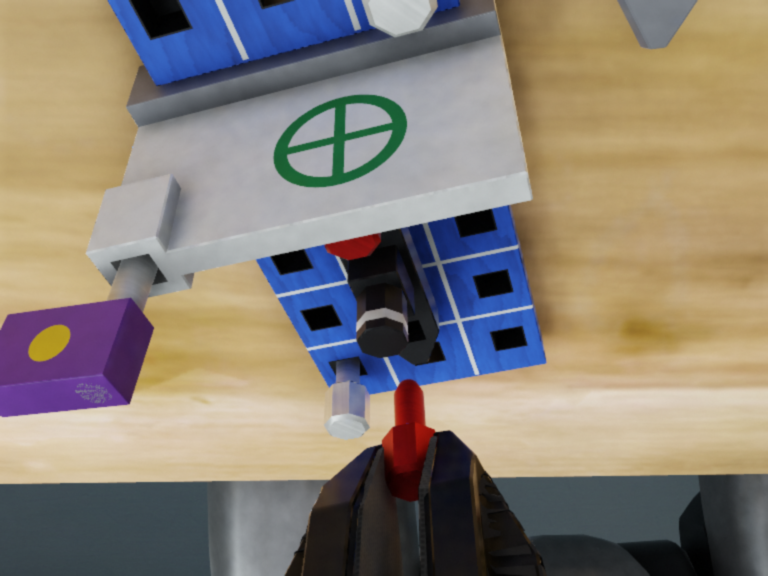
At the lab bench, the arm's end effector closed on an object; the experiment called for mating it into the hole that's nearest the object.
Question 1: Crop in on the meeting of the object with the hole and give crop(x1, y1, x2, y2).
crop(260, 190, 620, 550)
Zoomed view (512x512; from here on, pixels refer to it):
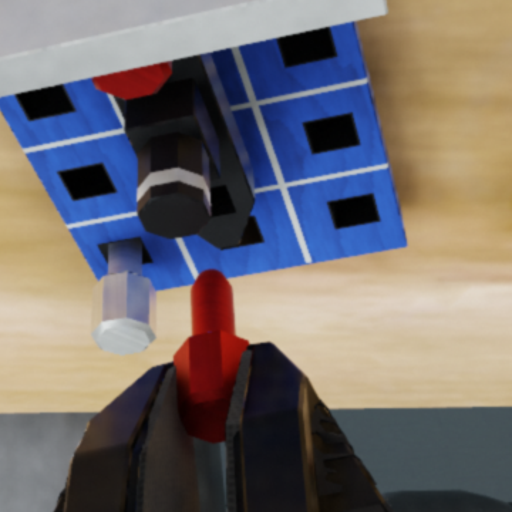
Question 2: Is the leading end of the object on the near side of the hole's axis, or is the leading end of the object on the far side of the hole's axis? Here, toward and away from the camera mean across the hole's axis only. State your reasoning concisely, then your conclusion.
Leading end at (210, 277), hole at (209, 203)
Gap along the axis ≈ 21.2 mm
Pushed straight in, it lands at (207, 172)
Its miss has a component of 31.0 px to the near side
Scale that way ≈ 3.88 px/mm
Offset = 31.0 / 3.88 = 8.0 mm
Final answer: near side
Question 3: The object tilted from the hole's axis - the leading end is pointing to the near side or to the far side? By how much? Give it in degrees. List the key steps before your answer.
Leading end at (210, 277)
20 mm back along its center line: (215, 380)
If it were straight, that would be at (215, 393)
The difference has a component of 11.2 px to the near side
At about 3.74 px/mm, that's 11.2 / 3.74 = 3.0 mm
Its back end leans asin(3.0 / 20) = 9° that way, so its leading end points to the far side
Final answer: far side, 9°
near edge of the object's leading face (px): (210, 265)
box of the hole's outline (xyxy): [181, 184, 236, 220]
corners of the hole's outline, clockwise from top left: (181, 193), (225, 184), (236, 212), (193, 220)
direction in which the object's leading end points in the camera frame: [-0.01, -0.63, 0.78]
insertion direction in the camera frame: [-0.01, -0.74, 0.67]
